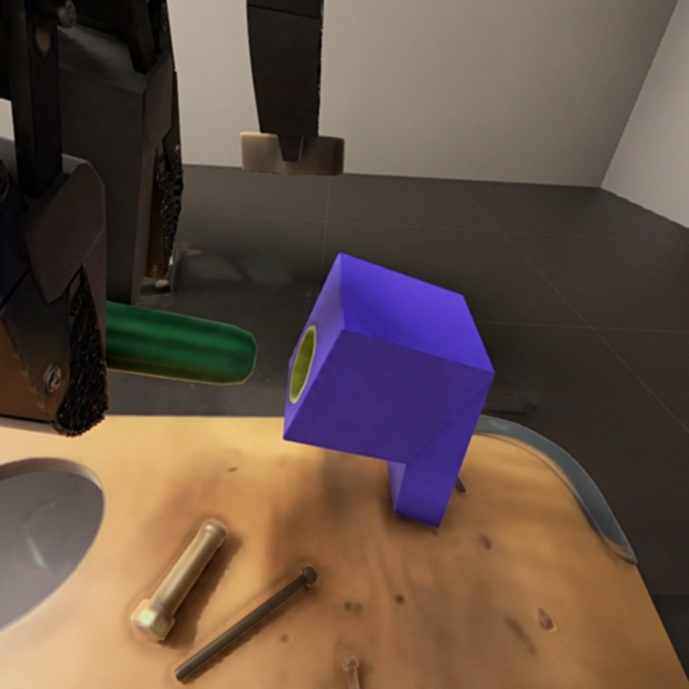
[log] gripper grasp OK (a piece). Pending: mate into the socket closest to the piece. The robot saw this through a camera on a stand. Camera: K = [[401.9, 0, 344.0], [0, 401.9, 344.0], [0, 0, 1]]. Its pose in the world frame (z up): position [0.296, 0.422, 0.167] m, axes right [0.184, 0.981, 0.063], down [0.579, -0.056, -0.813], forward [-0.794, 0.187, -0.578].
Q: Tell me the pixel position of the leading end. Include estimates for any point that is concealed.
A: [255, 359]

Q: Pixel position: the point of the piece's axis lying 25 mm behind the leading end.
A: [186, 348]

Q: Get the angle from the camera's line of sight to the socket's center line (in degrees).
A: 78

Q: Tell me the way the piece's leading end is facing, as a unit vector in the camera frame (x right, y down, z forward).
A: [0.97, 0.17, 0.19]

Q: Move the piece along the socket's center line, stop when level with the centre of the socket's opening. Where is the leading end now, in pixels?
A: [296, 370]

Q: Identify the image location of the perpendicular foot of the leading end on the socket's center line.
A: [259, 352]

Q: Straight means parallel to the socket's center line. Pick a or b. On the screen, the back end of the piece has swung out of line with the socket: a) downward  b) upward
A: a

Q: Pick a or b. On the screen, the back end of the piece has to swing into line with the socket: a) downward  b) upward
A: b

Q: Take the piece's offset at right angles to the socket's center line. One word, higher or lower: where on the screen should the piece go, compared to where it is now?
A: higher

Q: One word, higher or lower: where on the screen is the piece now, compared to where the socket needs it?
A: lower

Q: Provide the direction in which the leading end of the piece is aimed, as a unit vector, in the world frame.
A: [0.13, 0.97, -0.19]

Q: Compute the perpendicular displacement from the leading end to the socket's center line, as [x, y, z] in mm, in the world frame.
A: [4.0, 1.7, 6.2]

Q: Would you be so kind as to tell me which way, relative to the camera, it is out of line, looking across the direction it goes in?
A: Away from the camera

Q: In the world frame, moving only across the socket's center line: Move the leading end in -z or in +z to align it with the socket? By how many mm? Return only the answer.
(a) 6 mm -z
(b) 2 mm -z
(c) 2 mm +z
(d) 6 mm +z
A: d

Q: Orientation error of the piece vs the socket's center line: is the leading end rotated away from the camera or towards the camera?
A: Towards

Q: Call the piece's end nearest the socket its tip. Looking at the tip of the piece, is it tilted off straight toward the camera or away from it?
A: Toward
